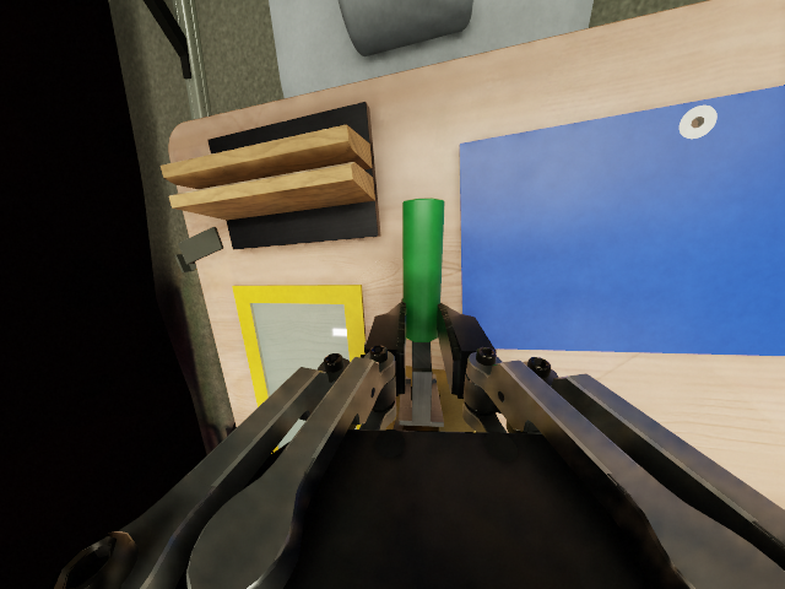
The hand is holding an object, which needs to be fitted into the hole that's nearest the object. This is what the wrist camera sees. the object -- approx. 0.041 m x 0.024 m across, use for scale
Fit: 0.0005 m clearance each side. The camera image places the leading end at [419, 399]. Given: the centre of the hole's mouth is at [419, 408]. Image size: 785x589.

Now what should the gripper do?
Roll the object 9° clockwise, as seen from its back end. Then guide it straight in.

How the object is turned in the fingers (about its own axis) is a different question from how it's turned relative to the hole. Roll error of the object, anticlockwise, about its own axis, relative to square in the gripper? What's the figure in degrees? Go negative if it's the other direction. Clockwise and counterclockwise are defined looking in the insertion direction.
0

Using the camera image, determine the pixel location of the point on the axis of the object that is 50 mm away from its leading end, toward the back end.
[420, 324]

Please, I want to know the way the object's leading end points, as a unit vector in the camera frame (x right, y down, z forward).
[0.01, 0.97, 0.26]

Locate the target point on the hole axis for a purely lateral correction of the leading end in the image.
[419, 399]

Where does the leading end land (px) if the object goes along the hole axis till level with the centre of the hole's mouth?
[419, 408]

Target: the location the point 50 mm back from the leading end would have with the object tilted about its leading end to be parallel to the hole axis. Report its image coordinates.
[420, 323]
